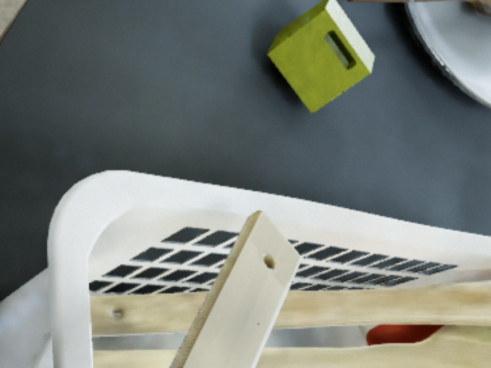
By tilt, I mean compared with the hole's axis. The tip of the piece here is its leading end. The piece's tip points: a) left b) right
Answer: b

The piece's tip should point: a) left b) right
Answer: a

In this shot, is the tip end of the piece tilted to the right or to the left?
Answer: It's tilted to the right.

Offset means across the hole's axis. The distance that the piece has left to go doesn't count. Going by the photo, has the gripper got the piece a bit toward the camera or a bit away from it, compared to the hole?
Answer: A bit toward the camera, 3 mm.

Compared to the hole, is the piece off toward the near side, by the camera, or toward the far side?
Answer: Toward the near side, 3 mm.

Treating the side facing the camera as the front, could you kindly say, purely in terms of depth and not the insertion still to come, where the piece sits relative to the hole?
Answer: In front of it
